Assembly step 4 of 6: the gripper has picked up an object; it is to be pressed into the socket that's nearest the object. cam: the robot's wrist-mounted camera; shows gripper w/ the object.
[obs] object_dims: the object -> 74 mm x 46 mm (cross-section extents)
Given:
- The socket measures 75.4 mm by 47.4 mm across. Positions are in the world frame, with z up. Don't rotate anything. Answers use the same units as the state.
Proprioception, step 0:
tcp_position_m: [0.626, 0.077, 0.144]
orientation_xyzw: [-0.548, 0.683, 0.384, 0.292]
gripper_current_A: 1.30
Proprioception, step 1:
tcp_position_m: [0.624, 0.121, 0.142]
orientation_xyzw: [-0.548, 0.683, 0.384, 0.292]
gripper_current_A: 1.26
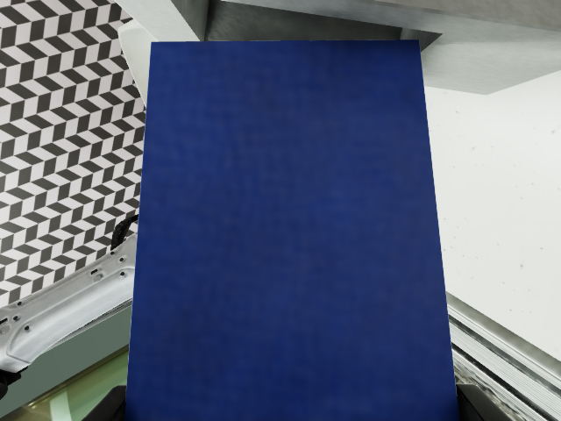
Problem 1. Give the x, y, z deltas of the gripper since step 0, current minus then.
[-0.002, 0.044, -0.002]

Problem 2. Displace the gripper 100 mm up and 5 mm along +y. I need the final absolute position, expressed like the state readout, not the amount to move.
[0.624, 0.126, 0.242]
